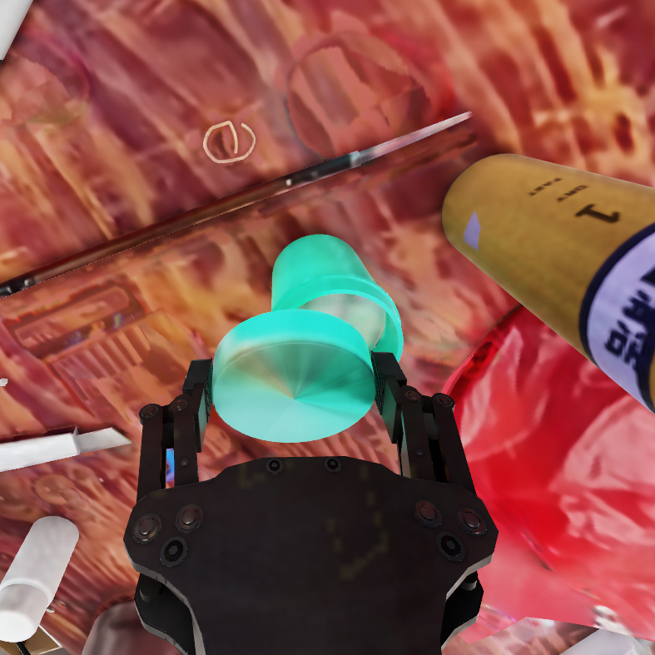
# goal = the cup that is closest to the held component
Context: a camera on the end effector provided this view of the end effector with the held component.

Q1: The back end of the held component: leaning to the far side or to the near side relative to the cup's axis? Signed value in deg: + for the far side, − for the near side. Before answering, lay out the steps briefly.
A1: Leading end at (291, 365)
10 mm back along its center line: (293, 386)
If it were straight, that would be at (293, 382)
The difference has a component of 4.7 px to the far side
At about 2.03 px/mm, that's 4.7 / 2.03 = 2.3 mm
Its back end leans asin(2.3 / 10) = 13° that way, so its leading end points to the near side
Answer: +13

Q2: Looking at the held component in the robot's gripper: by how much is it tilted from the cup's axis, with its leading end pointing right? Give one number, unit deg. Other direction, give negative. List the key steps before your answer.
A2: Leading end at (291, 365)
10 mm back along its center line: (293, 386)
If it were straight, that would be at (293, 382)
The difference has a component of 0.9 px left
At about 2.49 px/mm, that's 0.9 / 2.49 = 0.4 mm
Its back end leans asin(0.4 / 10) = 2° that way, so its leading end points right
Answer: +2

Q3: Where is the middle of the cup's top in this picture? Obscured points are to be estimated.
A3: (337, 348)

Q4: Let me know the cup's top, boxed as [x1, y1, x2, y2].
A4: [272, 289, 403, 400]

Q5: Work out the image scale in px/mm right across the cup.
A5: 2.2

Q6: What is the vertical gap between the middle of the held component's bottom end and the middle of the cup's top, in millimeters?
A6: 9.5

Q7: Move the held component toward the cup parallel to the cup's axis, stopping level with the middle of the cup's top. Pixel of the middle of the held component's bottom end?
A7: (290, 350)

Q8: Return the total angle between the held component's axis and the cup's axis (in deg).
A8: 14
